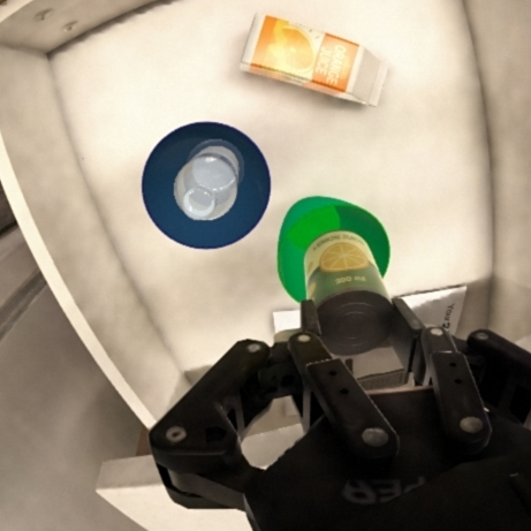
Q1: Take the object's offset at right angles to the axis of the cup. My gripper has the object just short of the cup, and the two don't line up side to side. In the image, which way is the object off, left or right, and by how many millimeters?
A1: Left, 1.7 mm
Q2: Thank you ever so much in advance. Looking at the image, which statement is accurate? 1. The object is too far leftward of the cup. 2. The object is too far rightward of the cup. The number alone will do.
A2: 1
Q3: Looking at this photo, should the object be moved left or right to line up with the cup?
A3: It should be moved right.
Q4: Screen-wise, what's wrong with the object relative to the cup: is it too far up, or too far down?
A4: It's too far up on the screen.
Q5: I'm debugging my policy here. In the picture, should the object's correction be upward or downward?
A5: Downward
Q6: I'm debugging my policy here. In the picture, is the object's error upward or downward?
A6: Upward
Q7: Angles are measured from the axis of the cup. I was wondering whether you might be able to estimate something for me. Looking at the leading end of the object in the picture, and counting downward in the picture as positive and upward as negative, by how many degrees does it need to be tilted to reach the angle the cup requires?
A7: +7°
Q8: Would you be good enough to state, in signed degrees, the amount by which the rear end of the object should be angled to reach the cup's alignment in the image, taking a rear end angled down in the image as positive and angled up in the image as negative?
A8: -7°
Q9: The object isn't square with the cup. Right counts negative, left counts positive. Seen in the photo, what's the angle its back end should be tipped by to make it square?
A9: -7°
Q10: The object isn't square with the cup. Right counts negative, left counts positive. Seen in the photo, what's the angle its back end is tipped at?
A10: 7°
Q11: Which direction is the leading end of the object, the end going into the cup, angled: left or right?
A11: right
